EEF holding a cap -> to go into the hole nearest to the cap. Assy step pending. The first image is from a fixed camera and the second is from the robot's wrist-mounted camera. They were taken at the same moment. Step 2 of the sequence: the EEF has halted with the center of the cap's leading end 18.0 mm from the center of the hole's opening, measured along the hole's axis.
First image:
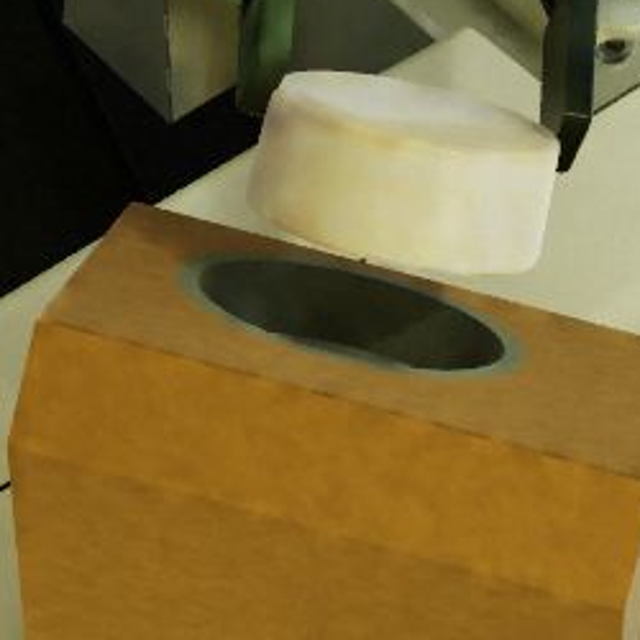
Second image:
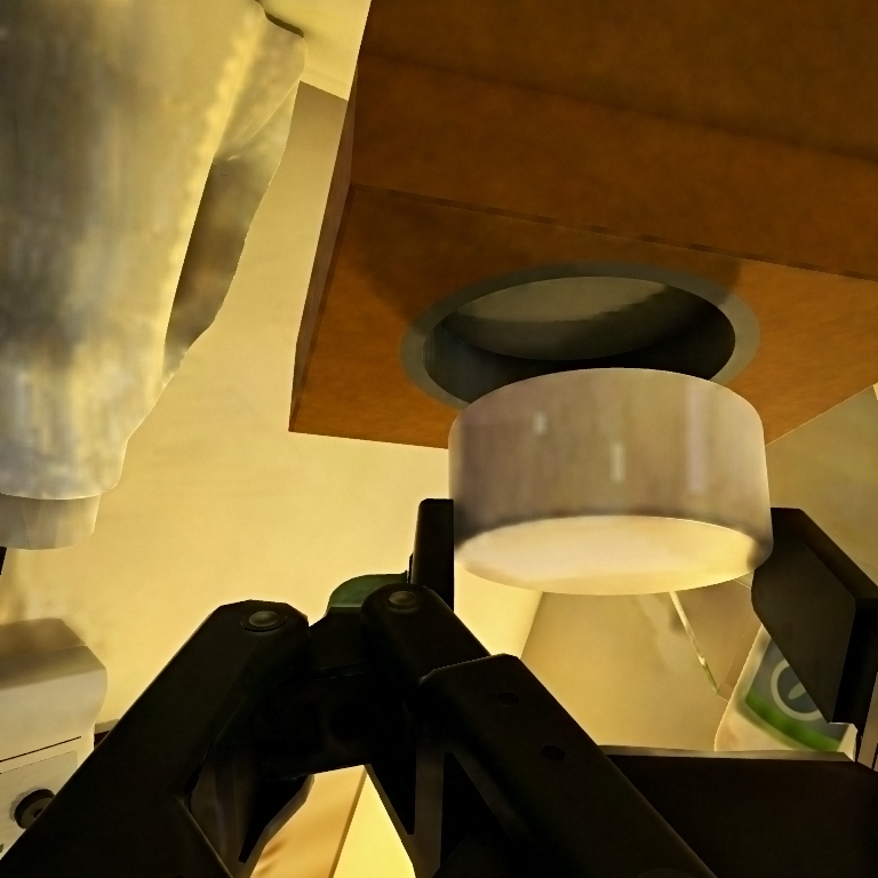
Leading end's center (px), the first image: (390, 232)
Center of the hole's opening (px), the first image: (351, 313)
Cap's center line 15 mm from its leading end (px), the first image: (405, 163)
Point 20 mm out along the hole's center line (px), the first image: (373, 222)
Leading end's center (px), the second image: (600, 434)
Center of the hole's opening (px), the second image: (574, 359)
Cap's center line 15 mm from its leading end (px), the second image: (603, 504)
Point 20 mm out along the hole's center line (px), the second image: (578, 446)
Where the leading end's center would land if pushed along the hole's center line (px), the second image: (595, 355)
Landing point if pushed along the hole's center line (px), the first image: (369, 314)

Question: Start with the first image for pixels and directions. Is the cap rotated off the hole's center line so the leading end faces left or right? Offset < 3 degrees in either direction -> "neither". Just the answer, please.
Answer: neither

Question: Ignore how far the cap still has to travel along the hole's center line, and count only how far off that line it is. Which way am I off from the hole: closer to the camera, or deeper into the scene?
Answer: Deeper into the scene.

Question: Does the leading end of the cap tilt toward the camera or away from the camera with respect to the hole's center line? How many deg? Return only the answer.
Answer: 1 degree toward

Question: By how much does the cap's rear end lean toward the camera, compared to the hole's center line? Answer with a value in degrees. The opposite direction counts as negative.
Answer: -1

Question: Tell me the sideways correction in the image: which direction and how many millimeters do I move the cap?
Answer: Left, 4 mm

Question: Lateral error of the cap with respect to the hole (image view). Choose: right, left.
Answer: Right

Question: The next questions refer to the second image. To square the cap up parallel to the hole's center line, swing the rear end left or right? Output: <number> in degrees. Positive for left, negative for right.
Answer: -1

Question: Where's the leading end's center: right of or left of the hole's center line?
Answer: Right

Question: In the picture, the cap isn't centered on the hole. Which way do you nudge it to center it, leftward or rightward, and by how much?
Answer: Leftward, 4 mm
